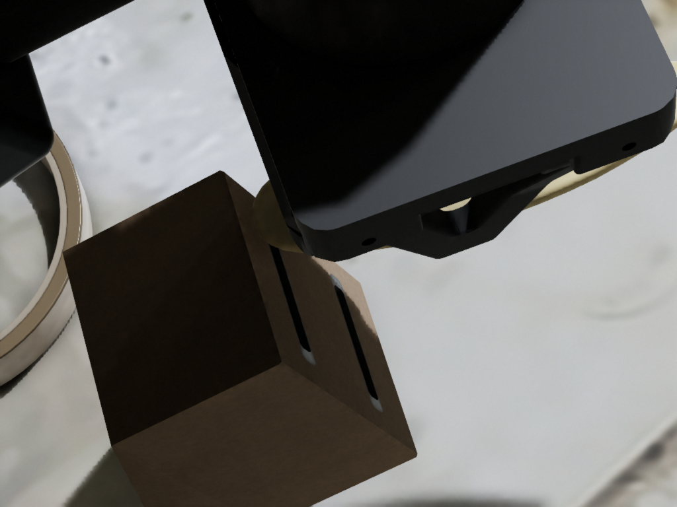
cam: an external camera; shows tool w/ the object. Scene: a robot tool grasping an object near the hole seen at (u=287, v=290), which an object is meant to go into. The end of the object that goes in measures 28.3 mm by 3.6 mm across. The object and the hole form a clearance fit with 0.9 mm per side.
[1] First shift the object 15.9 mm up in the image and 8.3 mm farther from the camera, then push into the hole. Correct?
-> No. That move goes the wrong way. Tilt the object's back end 9° up in the image and 19° closer to the camera, pivoting on its leading end. Move the object 15.9 mm down in the image and 8.3 mm farther from the camera. Then guide it straight in.
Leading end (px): (255, 223)
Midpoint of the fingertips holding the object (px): (436, 176)
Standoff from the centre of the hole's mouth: 2.7 mm
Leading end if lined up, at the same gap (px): (298, 285)
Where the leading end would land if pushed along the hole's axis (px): (244, 229)
